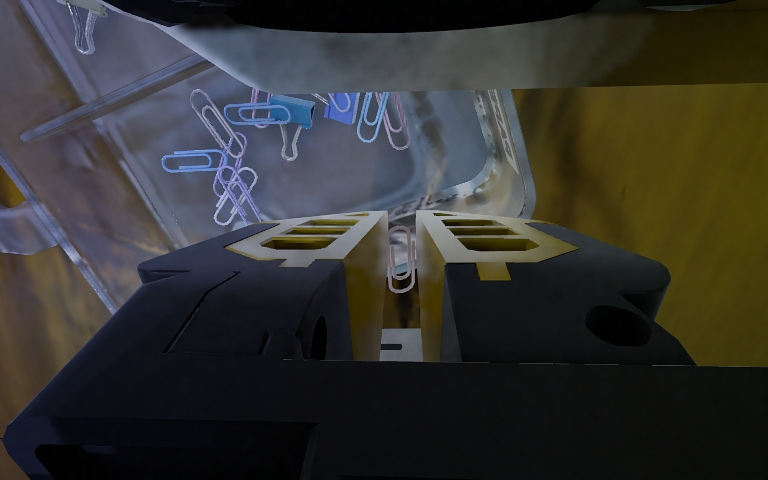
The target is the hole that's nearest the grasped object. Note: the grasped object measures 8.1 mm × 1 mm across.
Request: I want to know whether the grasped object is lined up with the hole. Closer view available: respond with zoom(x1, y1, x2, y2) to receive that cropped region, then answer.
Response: zoom(270, 210, 450, 390)
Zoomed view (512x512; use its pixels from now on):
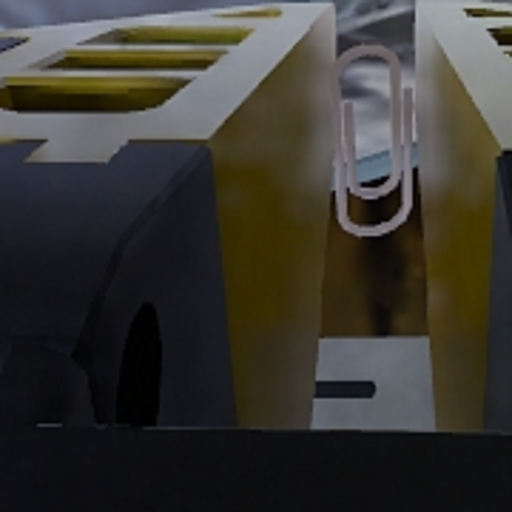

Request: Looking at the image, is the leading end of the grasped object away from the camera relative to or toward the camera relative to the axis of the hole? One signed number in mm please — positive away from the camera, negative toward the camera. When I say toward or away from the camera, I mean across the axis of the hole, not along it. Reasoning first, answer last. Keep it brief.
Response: Leading end at [376, 234], hole at [335, 389]
Gap along the axis ≈ 17.0 mm
Pushed straight in, it lands at [390, 323]
Its miss has a component of 54.6 px away from the camera
Scale that way ≈ 7.44 px/mm
Offset = 54.6 / 7.44 = 7.3 mm
So: 7.3

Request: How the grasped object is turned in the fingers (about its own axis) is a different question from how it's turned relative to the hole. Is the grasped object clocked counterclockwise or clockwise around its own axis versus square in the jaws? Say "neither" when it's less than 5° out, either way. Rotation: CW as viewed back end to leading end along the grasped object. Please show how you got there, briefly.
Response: Across its leading end, its midline runs from [349, 239] to [402, 228]
Square in the fingers, that would run from [348, 234] to [403, 234]
So it's rolled about 14° counterclockwise
So: counterclockwise

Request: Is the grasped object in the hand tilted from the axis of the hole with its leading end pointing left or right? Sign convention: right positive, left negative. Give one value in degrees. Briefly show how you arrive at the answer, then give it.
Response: Leading end at [376, 234]
20 mm back along its center line: [372, 109]
If it were straight, that would be at [355, 106]
The difference has a component of 14.9 px right
At about 10.4 px/mm, that's 14.9 / 10.4 = 1.4 mm
Its back end leans asin(1.4 / 20) = 4° that way, so its leading end points left
So: -4

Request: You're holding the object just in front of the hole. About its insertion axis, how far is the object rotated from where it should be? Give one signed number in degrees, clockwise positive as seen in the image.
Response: -16°

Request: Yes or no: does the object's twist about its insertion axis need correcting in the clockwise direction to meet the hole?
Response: Yes
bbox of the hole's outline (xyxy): [295, 380, 376, 398]
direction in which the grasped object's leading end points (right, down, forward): [0.05, 0.69, 0.72]
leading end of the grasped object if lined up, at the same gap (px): [316, 302]
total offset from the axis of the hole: 10.6 mm
